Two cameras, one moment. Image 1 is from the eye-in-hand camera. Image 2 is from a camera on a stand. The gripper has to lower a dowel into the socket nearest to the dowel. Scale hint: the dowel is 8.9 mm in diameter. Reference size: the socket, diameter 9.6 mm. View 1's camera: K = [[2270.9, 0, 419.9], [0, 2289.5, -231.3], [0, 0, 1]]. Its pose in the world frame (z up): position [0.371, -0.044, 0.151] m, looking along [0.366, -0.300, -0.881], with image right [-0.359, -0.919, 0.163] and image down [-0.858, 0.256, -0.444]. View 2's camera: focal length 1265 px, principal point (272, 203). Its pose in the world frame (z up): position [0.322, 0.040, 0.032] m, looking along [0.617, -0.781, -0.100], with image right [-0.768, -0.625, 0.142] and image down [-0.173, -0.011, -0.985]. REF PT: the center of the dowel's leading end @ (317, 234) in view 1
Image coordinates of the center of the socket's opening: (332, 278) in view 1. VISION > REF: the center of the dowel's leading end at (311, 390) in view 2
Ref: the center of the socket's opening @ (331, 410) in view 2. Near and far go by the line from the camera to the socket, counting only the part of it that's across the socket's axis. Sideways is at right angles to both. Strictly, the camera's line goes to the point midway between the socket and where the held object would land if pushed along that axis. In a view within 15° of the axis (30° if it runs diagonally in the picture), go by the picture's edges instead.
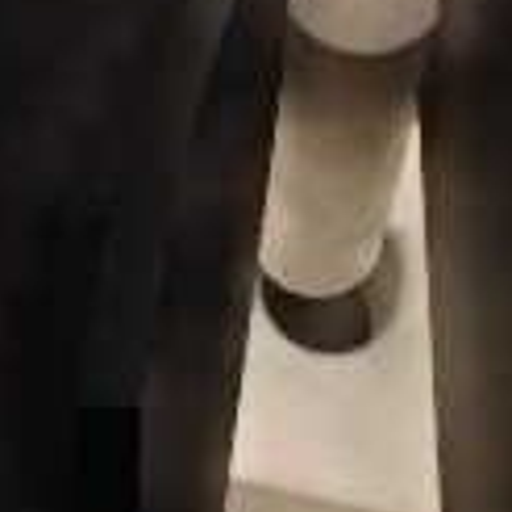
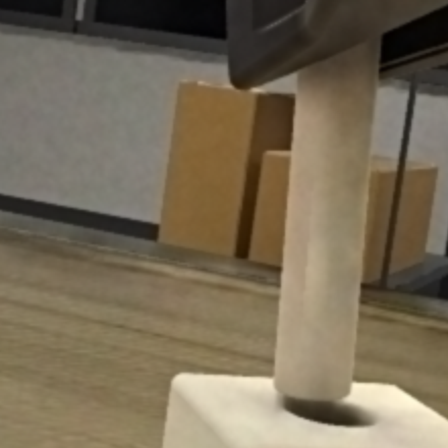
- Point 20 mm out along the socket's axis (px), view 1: (374, 197)
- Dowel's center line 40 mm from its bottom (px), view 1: (354, 27)
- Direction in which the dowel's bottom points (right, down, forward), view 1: [-0.09, 0.45, 0.89]
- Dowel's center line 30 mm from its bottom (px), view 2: (333, 128)
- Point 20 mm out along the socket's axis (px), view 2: (357, 236)
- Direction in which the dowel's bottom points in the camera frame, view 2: [-0.08, 0.99, 0.13]
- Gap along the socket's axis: 1.5 mm
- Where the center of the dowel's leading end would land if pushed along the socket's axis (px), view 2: (309, 403)
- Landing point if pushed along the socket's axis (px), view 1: (314, 240)
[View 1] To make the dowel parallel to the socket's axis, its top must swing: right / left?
Right
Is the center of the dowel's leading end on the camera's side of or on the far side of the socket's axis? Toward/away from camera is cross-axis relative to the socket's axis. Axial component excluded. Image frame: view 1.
Far side
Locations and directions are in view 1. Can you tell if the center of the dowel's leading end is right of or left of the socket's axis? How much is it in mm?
Left, 2.2 mm
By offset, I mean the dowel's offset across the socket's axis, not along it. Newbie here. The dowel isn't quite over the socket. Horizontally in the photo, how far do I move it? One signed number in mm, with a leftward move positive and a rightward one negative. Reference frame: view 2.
-2.5 mm
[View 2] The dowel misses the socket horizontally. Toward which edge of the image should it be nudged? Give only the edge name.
right
